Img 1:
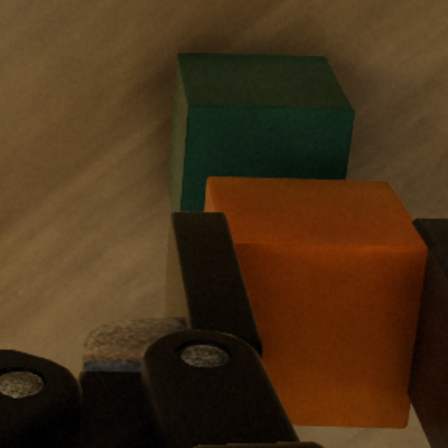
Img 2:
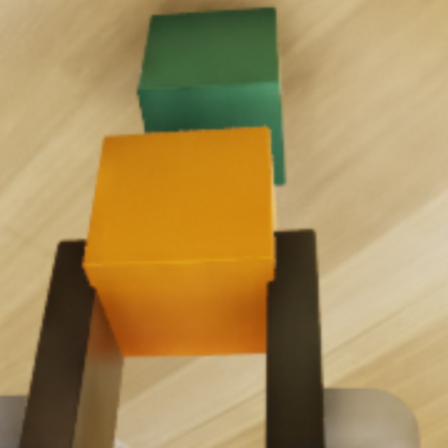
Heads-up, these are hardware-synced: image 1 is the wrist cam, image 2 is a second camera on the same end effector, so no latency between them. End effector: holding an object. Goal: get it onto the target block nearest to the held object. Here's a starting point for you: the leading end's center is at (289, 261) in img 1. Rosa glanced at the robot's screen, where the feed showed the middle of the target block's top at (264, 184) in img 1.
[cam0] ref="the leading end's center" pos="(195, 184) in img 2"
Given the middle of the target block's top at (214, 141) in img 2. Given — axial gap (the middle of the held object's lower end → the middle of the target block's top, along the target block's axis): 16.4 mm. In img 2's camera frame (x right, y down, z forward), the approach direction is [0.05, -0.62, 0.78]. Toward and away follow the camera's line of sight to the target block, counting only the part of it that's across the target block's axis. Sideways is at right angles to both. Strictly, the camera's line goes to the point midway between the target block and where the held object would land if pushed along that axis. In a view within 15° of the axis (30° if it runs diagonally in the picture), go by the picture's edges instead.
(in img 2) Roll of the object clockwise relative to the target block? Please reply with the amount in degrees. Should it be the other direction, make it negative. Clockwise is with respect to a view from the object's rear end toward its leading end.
0
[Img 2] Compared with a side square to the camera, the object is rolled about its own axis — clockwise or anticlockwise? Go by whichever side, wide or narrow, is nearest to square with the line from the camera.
anticlockwise
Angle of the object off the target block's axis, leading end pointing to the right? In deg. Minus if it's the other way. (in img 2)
-1
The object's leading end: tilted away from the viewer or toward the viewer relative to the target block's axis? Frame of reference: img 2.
toward
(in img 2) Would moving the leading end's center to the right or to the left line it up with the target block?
right
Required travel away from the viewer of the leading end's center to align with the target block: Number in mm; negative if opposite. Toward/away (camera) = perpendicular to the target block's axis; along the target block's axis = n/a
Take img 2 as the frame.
4.5
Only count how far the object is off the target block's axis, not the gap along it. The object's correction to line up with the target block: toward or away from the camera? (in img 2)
Away
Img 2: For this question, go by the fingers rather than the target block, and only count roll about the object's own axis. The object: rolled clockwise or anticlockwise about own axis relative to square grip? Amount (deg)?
0 degrees
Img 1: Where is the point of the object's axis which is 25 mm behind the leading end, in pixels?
(318, 337)
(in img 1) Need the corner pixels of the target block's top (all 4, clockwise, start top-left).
(187, 105), (357, 109), (335, 259), (176, 255)
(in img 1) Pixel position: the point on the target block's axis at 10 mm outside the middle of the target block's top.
(272, 212)
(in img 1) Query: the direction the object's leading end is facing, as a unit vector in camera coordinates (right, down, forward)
[0.03, -0.40, 0.92]
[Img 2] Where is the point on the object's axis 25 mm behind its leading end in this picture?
(188, 311)
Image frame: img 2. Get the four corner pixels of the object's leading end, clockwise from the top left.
(102, 134), (269, 124), (277, 228), (131, 235)
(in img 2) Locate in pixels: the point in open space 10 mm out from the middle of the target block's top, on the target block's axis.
(212, 178)
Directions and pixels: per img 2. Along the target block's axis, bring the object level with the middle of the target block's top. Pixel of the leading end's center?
(200, 121)
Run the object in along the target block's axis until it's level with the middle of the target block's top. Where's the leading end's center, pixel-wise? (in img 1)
(274, 213)
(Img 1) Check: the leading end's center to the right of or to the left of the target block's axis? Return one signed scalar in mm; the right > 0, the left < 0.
0.2
